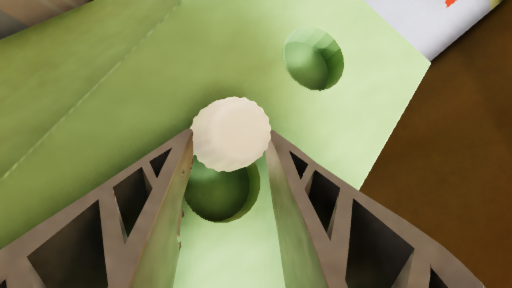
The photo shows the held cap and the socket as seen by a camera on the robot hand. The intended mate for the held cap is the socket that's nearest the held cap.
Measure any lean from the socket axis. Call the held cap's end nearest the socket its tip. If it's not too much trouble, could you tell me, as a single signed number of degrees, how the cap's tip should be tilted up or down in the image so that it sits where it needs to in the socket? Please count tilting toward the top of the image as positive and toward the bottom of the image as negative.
-6°
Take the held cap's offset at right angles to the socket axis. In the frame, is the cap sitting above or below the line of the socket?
Above
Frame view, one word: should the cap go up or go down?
down
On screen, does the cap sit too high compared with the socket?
Yes
